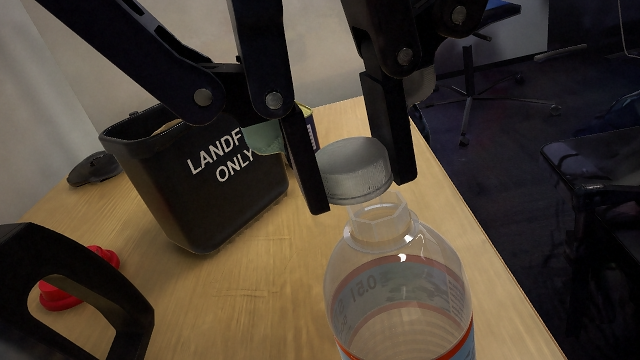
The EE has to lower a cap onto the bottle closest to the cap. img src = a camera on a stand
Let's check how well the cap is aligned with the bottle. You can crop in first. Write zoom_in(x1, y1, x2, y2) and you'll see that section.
zoom_in(280, 100, 430, 250)
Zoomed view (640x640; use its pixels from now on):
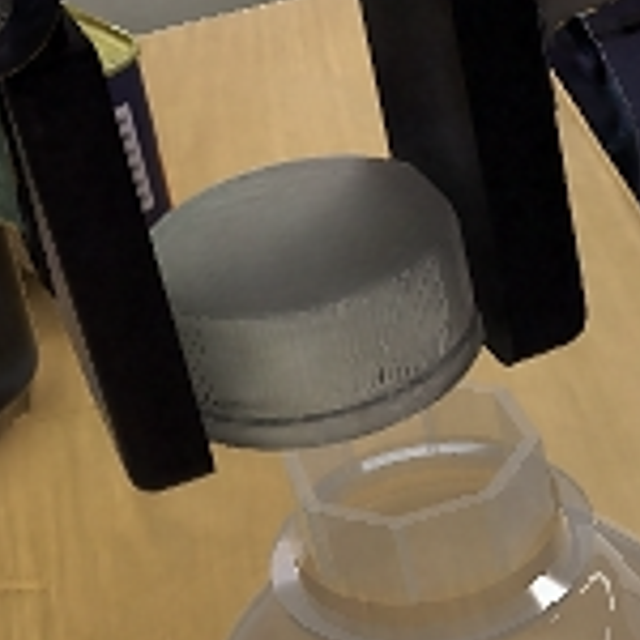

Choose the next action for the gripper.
Shift the cap 6 mm to the right. Then guide it straight on.

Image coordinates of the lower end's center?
(317, 351)

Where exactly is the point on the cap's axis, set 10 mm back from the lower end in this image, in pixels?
(294, 252)

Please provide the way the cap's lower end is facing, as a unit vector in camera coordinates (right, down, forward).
[0.24, 0.83, 0.50]

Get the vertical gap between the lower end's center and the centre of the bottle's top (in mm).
12 mm

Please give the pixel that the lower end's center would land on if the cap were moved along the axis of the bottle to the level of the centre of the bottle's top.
(345, 466)

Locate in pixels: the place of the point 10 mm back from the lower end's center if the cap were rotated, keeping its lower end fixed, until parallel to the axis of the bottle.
(293, 251)
